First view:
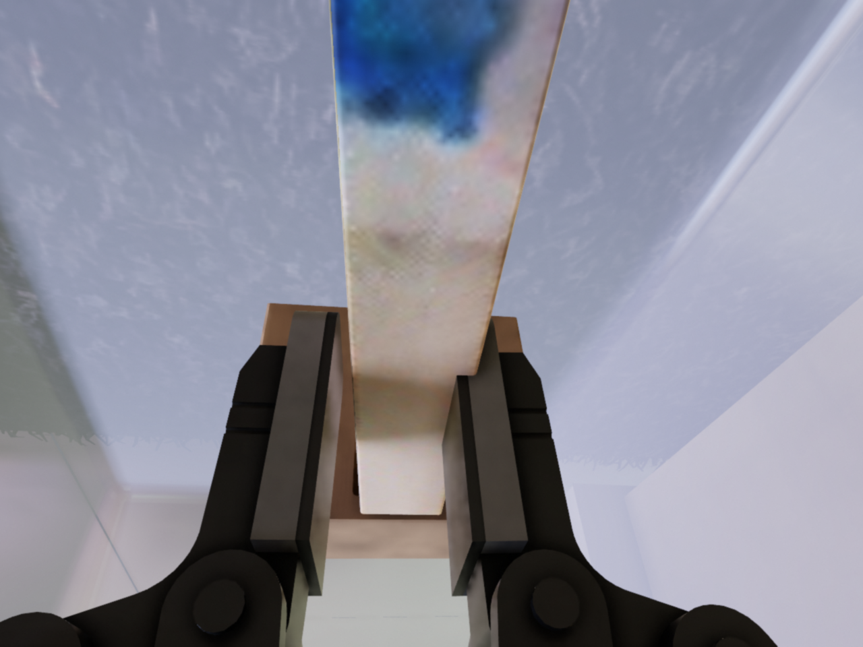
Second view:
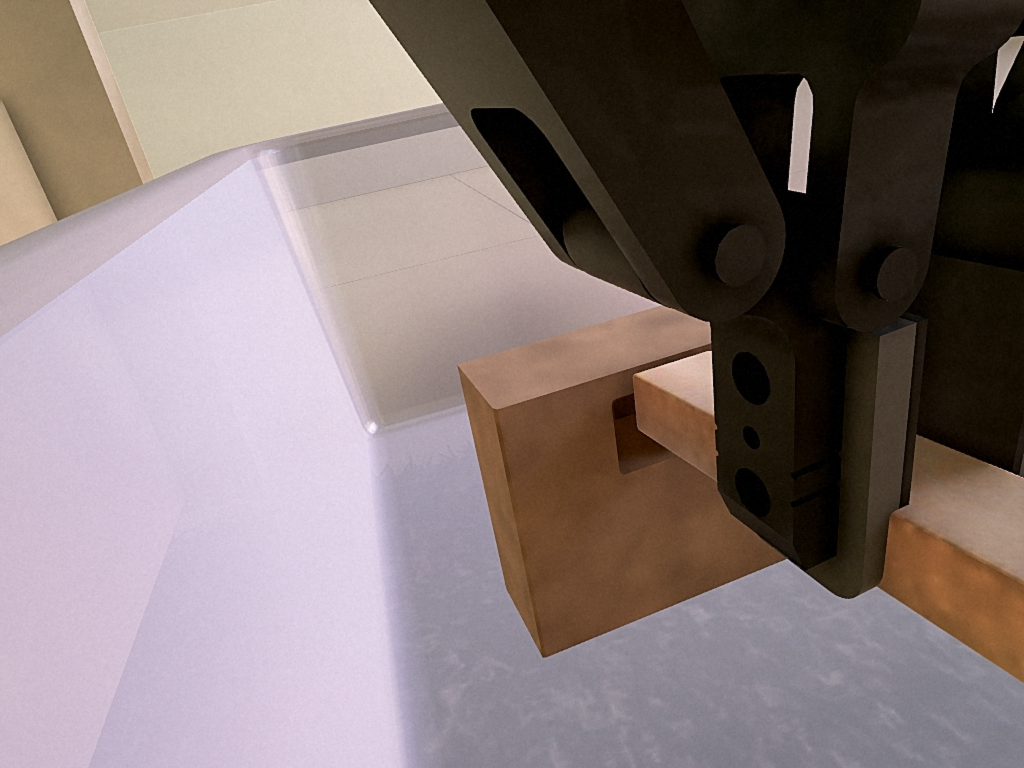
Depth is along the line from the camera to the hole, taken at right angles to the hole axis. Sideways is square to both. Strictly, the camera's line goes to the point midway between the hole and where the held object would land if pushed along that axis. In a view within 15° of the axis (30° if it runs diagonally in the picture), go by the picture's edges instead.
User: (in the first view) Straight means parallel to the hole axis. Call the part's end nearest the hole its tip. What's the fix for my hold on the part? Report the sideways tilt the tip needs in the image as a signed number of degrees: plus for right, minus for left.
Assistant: -3.0°
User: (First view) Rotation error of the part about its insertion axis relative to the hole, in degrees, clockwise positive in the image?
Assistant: +1.5
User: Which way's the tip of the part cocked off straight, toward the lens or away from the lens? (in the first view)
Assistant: Away
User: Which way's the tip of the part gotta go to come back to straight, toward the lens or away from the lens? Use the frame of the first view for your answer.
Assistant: Toward
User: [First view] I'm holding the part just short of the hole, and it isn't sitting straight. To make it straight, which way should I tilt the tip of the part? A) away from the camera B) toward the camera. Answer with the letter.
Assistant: B
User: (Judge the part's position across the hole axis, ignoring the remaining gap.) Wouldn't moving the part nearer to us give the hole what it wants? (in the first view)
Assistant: No
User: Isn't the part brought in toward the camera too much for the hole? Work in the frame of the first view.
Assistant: Yes
